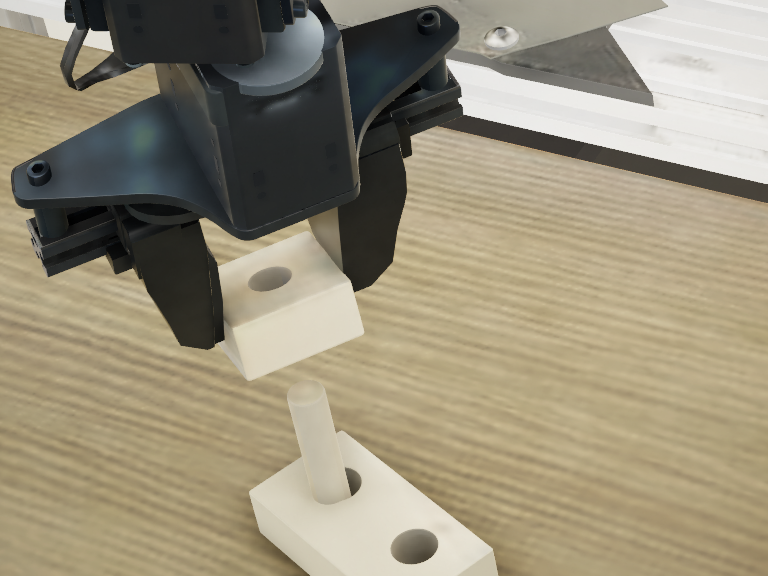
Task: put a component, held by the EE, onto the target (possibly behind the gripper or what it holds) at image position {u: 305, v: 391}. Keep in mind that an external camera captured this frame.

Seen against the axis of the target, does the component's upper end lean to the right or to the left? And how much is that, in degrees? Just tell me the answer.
left, 1°
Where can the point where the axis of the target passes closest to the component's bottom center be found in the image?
(292,341)
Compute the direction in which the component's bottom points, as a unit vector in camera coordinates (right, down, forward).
[0.22, 0.83, 0.51]
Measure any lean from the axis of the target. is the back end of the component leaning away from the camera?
yes
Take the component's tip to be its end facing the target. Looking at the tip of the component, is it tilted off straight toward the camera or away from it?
Toward
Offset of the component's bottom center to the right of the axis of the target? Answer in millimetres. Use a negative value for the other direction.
-0.9
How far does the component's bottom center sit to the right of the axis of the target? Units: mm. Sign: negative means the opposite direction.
-0.9
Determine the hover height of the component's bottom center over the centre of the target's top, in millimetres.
16.2 mm
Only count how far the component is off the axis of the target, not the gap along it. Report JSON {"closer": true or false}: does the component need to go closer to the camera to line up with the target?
{"closer": true}
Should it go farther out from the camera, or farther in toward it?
Farther in toward the camera, 3.9 mm.
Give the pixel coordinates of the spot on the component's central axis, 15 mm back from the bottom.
(270,278)
